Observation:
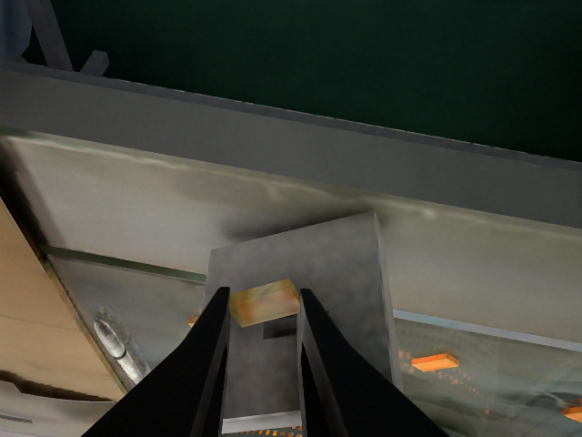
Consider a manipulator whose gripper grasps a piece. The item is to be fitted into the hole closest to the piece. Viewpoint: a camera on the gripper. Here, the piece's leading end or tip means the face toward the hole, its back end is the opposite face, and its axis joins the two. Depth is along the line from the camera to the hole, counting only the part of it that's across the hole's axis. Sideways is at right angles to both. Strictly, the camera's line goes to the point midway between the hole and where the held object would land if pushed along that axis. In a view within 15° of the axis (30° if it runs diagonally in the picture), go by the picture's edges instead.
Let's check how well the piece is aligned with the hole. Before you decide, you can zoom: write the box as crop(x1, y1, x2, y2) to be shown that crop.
crop(200, 250, 370, 420)
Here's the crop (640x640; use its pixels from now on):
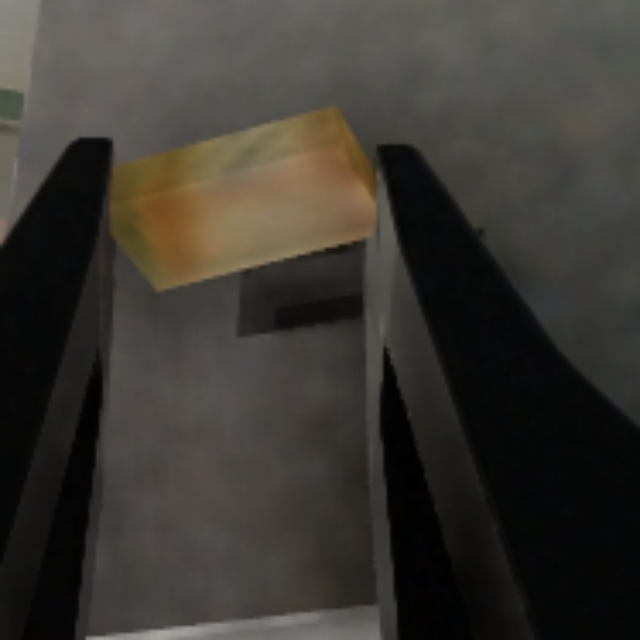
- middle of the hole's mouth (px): (358, 283)
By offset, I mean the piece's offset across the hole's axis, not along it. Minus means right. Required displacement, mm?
-3 mm
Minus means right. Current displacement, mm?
3 mm
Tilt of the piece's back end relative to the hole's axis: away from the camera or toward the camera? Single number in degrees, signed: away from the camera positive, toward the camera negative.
0
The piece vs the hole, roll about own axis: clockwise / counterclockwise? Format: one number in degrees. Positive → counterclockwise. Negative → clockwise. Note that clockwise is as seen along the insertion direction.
7
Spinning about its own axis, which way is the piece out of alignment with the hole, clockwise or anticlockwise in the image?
It's out anticlockwise.
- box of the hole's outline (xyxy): [236, 227, 486, 338]
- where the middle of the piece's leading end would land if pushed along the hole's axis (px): (332, 308)
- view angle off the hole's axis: 34°
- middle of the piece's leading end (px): (272, 242)
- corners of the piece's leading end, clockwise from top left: (157, 254), (388, 193), (392, 231), (157, 291)
